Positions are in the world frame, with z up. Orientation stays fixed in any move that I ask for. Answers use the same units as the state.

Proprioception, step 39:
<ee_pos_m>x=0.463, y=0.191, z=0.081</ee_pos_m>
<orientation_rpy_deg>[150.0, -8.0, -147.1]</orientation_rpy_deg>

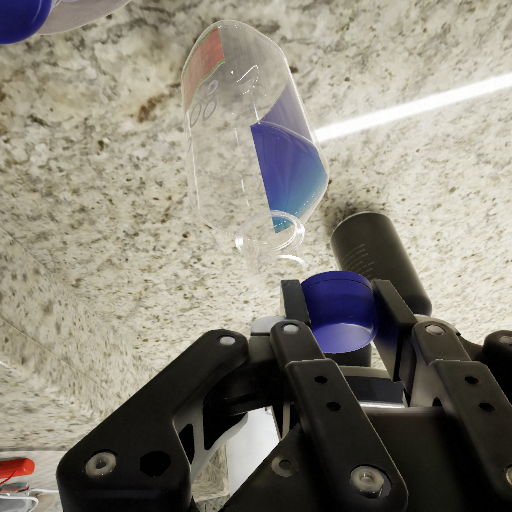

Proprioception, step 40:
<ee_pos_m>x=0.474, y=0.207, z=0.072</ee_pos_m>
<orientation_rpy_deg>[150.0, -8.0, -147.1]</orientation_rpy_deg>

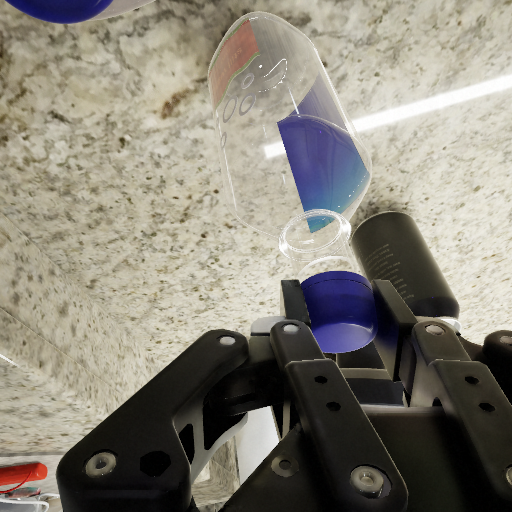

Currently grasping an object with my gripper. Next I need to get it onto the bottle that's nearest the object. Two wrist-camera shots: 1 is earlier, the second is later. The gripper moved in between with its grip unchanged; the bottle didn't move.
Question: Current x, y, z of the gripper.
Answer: x=0.474, y=0.207, z=0.072

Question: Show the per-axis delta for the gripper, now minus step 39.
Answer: x=0.011, y=0.016, z=-0.009

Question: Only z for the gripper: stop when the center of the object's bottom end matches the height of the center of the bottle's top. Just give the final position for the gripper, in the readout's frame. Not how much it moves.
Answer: x=0.474, y=0.207, z=0.064
